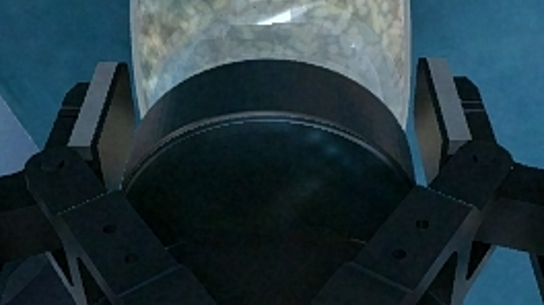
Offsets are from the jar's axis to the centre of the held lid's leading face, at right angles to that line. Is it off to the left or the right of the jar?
left
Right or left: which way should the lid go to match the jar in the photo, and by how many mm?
Right, 0.9 mm
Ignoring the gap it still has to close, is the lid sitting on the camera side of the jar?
No
